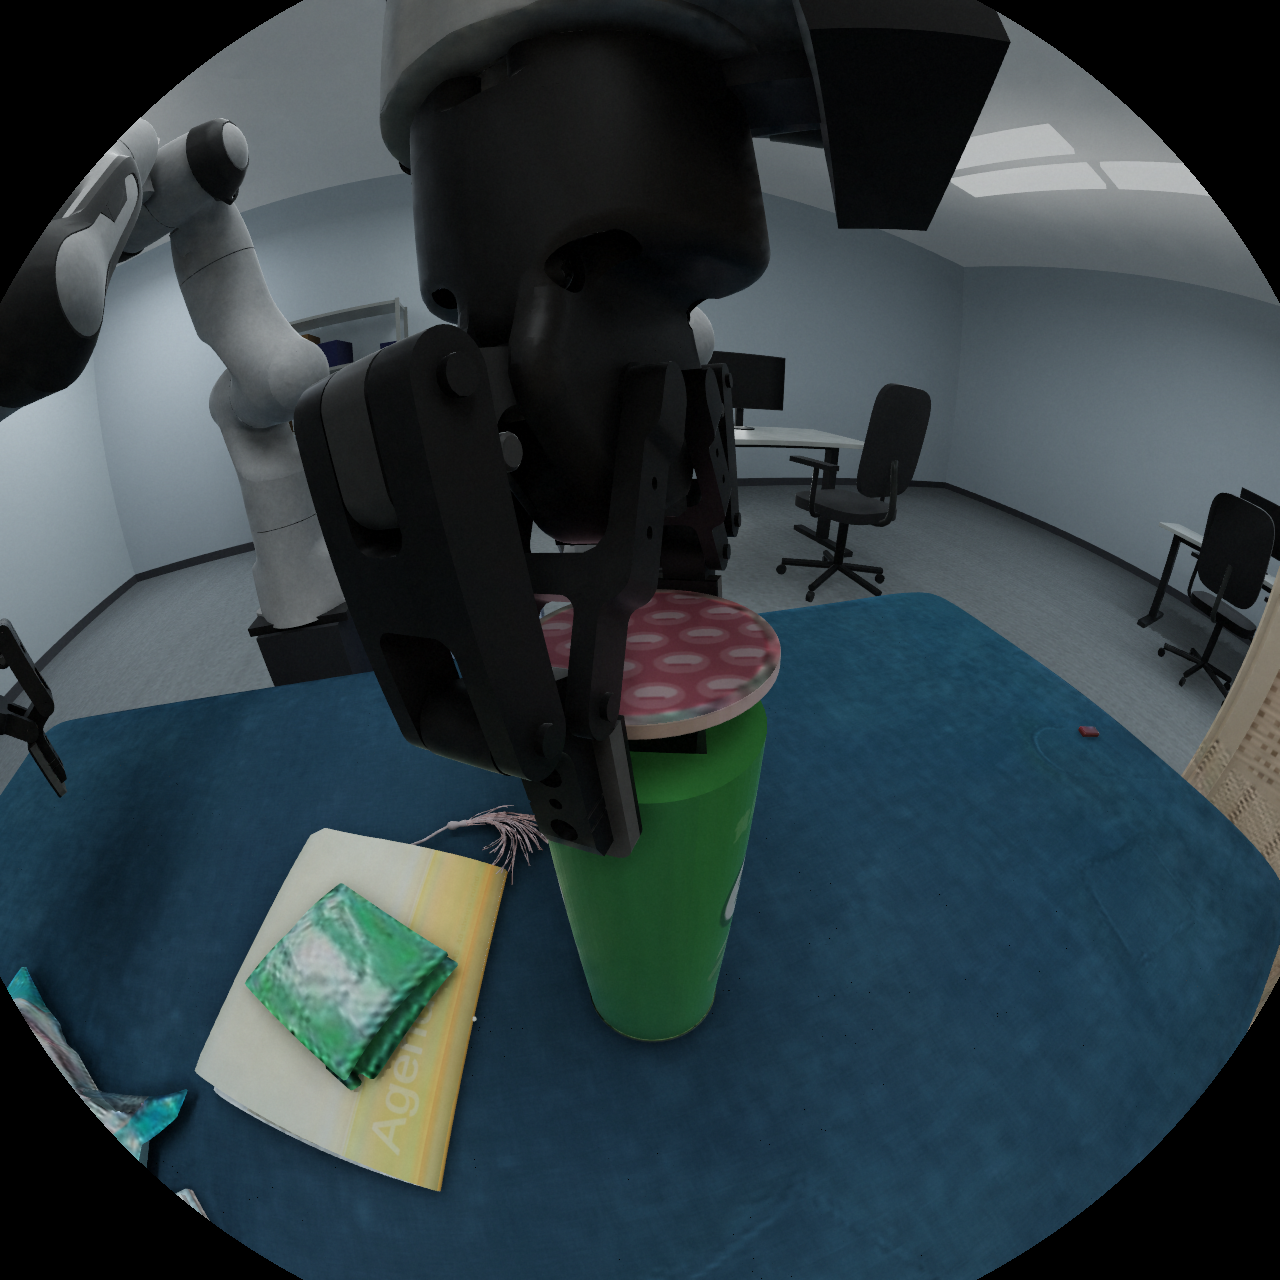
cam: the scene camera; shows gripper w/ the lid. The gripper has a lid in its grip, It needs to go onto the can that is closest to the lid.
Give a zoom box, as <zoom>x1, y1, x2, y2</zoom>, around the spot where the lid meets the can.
<zoom>380, 420, 850, 890</zoom>
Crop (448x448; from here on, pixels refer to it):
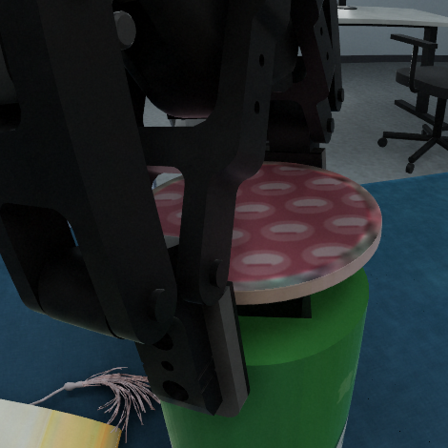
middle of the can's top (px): [252, 277]
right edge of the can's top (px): [368, 277]
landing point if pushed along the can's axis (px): [251, 276]
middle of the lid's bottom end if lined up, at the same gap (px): [253, 224]
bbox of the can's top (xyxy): [136, 217, 369, 365]
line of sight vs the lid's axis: 60°

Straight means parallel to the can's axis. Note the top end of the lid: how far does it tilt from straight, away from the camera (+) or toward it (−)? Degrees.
2°

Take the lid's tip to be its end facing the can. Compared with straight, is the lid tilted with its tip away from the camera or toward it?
It's tilted with its tip toward the camera.
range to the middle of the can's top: 14.0 cm
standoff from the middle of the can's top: 18.5 mm
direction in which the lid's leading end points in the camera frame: [0.06, 0.88, 0.47]
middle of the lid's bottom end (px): [251, 223]

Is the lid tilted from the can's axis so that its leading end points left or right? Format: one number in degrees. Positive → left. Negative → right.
-3

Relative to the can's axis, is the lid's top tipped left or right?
left
